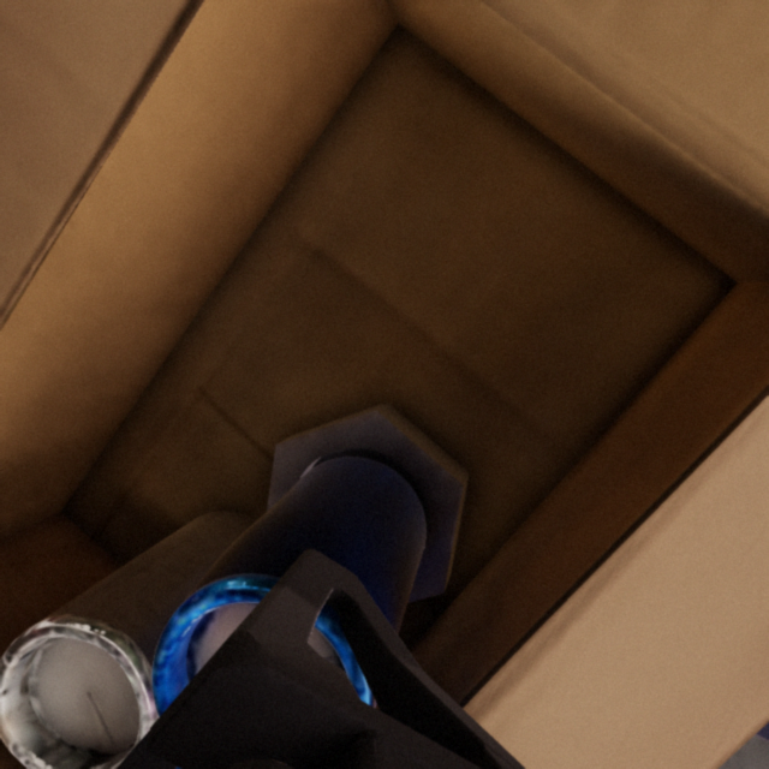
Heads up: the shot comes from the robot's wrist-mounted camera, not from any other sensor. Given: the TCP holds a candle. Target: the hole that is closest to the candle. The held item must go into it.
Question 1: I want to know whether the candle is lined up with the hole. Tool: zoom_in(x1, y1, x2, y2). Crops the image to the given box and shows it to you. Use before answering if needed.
zoom_in(260, 400, 490, 630)
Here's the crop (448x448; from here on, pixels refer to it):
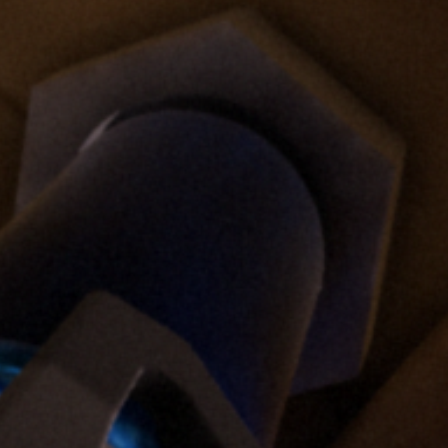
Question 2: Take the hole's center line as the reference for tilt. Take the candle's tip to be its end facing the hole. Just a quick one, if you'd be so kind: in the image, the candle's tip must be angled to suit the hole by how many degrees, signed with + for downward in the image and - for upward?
+2°
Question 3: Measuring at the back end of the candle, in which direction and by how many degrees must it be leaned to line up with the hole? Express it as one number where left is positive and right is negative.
+3°
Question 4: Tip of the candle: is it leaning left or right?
Left.
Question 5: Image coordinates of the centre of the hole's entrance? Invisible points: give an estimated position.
(191, 231)
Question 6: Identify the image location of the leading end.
(187, 242)
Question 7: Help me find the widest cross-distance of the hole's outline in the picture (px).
281
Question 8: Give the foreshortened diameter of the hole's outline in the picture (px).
258
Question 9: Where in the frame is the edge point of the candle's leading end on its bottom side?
(189, 371)
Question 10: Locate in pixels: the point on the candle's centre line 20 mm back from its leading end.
(164, 282)
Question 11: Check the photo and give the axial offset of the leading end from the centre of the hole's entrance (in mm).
8
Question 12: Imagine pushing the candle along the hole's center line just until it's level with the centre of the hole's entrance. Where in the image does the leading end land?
(197, 229)
